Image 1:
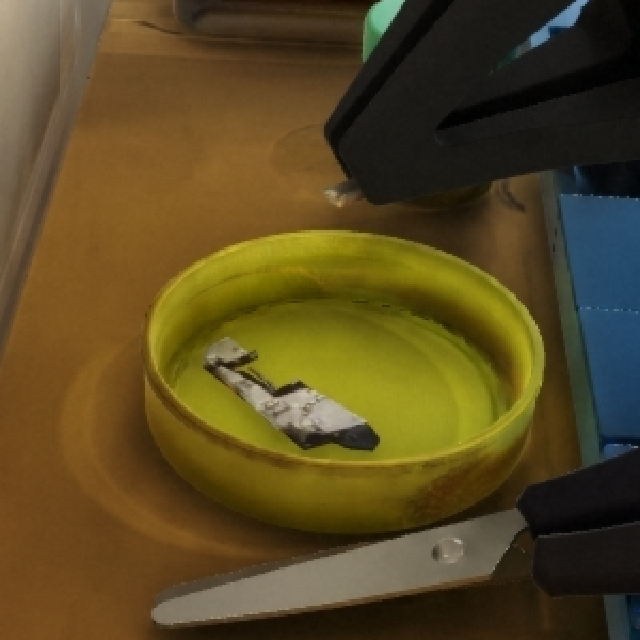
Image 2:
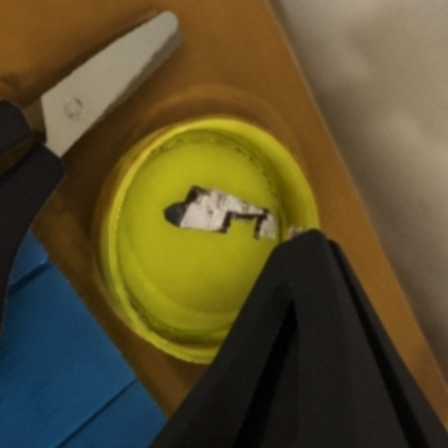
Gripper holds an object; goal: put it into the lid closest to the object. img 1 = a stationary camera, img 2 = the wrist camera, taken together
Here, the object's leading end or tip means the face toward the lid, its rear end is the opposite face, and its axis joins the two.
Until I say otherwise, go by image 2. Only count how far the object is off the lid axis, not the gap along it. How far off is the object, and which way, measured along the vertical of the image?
1.4 mm toward the top
